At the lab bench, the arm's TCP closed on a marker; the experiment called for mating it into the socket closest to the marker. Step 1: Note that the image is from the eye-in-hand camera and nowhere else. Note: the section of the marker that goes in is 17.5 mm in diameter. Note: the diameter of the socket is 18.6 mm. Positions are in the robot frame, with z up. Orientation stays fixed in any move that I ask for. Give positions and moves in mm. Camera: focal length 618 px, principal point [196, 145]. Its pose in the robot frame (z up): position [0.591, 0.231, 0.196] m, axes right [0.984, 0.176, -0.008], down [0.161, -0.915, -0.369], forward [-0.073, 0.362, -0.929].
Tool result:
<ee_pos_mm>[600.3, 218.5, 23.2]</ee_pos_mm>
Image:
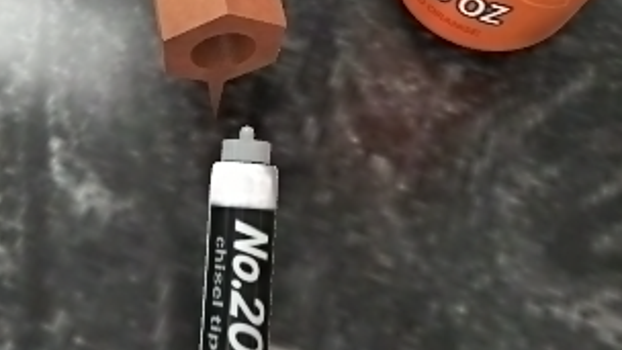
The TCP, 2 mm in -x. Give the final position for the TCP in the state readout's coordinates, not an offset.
[598.3, 218.5, 23.2]
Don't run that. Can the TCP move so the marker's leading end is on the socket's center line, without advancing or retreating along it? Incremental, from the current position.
[-2.5, -0.9, -0.2]
